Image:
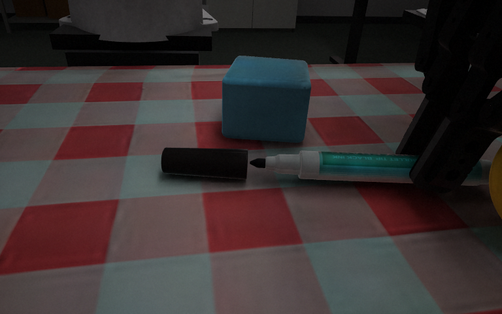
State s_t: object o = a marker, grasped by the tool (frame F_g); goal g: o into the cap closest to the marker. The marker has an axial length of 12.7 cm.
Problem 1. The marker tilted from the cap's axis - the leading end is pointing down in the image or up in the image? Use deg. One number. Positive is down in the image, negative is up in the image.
1

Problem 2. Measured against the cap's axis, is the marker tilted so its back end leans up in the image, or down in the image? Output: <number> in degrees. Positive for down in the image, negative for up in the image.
-1

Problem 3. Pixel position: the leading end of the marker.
x=249, y=162

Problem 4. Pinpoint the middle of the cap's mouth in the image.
x=247, y=164

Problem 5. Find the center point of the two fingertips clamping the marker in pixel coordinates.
x=426, y=163

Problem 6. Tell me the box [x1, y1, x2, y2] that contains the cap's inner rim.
[246, 153, 247, 174]

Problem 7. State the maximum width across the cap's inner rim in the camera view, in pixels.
21 px

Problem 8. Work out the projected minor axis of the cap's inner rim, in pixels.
0 px

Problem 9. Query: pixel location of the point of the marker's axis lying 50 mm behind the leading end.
x=344, y=166

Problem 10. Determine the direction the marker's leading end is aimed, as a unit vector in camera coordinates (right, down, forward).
[-1.00, -0.04, -0.01]

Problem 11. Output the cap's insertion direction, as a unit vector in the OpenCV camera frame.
[-1.00, -0.05, 0.00]

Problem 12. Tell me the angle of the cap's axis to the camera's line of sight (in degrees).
90 degrees

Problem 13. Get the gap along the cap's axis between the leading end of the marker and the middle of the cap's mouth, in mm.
1 mm

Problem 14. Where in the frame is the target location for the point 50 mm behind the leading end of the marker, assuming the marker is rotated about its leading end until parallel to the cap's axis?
x=344, y=167

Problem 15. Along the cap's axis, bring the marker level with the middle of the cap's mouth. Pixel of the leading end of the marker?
x=247, y=162

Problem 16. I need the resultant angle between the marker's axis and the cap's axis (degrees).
1 degree
